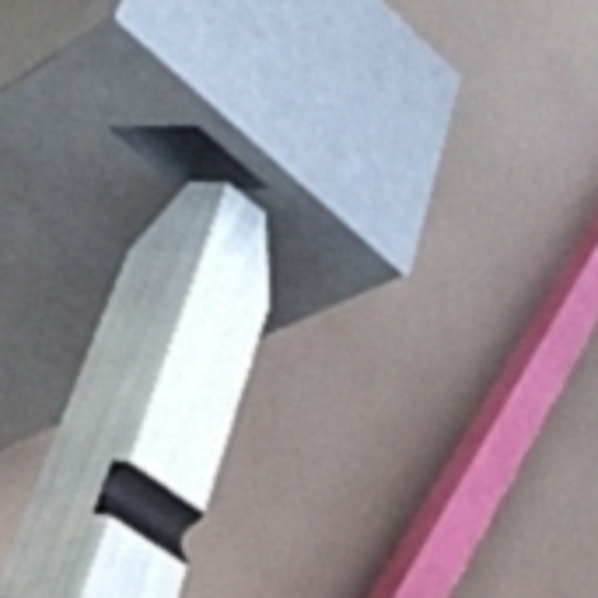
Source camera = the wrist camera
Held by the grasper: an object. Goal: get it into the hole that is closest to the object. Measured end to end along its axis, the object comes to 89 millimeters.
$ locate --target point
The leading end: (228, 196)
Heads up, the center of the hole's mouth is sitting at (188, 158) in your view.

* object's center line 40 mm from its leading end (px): (120, 501)
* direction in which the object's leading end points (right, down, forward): [0.23, -0.70, 0.68]
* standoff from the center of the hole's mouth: 2 mm
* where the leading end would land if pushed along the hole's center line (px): (232, 183)
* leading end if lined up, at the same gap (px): (183, 170)
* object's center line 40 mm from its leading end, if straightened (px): (116, 487)
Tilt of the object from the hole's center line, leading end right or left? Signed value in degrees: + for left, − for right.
1
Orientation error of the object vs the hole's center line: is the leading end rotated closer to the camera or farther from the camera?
closer
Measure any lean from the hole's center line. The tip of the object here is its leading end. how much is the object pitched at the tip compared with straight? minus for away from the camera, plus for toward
+3°
